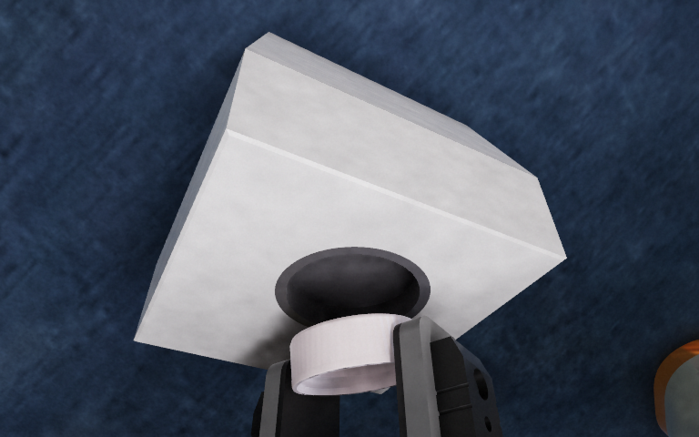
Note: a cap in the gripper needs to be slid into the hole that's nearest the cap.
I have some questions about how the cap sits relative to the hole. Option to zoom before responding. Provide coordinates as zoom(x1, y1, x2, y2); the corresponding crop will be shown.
zoom(200, 147, 490, 437)
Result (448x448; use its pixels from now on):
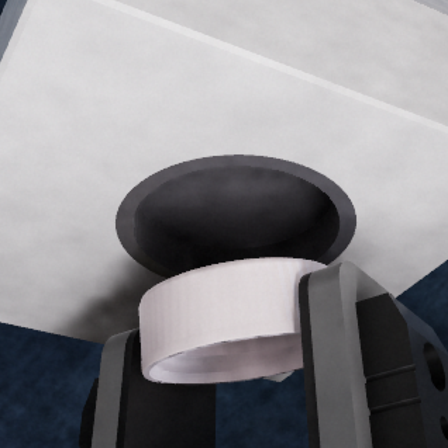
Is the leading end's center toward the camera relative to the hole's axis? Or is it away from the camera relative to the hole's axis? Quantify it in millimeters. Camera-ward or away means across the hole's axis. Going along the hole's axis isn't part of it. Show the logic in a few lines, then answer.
Leading end at [237, 288], hole at [236, 229]
Gap along the axis ≈ 6.6 mm
Pushed straight in, it lands at [237, 253]
Its miss has a component of 23.4 px away from the camera
Scale that way ≈ 3.36 px/mm
Offset = 23.4 / 3.36 = 7.0 mm
=> Away, 7.0 mm
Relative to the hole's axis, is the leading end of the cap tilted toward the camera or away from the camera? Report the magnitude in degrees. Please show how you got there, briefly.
If it were straight, the cap would be seen about 61° from end-on
It's seen about 74° from end-on
Its rear end leans 74 - 61 = 13° away from the camera, so its leading end points toward the camera
=> Toward, 13°
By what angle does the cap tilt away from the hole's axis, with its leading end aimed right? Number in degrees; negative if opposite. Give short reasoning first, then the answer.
Leading end at [237, 288]
10 mm back along its center line: [247, 351]
If it were straight, that would be at [238, 347]
The difference has a component of 8.2 px right
At about 6.53 px/mm, that's 8.2 / 6.53 = 1.3 mm
Its rear end leans asin(1.3 / 10) = 7° that way, so its leading end points left
=> -7
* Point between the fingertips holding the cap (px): [253, 357]
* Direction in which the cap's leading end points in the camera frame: [-0.14, -0.87, 0.48]
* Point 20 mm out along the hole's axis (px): [238, 347]
